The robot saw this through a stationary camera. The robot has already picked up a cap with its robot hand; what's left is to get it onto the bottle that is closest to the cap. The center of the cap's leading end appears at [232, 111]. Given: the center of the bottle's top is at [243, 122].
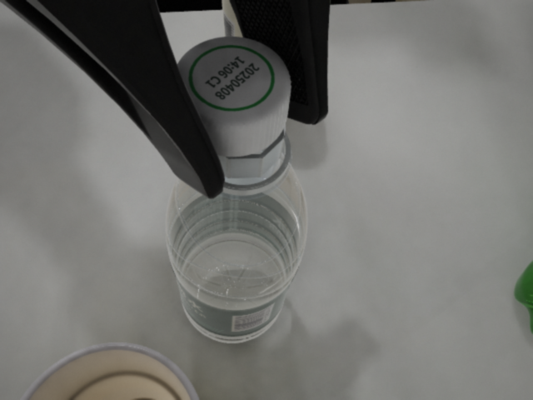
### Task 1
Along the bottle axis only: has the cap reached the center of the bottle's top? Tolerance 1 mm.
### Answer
no

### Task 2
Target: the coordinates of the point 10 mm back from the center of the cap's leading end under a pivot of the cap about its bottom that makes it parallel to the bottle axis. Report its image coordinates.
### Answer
[232, 87]

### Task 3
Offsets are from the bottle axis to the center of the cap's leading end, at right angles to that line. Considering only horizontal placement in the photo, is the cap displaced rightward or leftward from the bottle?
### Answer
It's displaced leftward.

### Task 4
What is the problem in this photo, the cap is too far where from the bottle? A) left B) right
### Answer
A

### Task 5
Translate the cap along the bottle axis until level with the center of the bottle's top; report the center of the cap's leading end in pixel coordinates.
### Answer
[231, 123]

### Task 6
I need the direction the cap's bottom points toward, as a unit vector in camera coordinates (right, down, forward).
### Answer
[-0.06, 0.47, 0.88]

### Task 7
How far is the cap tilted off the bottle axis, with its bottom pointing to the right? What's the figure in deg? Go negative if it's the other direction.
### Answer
1

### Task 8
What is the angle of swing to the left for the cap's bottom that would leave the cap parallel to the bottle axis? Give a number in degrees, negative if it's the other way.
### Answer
1

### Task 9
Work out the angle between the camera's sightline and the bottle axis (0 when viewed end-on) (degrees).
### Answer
37

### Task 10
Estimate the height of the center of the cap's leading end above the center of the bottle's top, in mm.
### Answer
5.9

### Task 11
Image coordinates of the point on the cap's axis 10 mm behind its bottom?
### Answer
[232, 87]
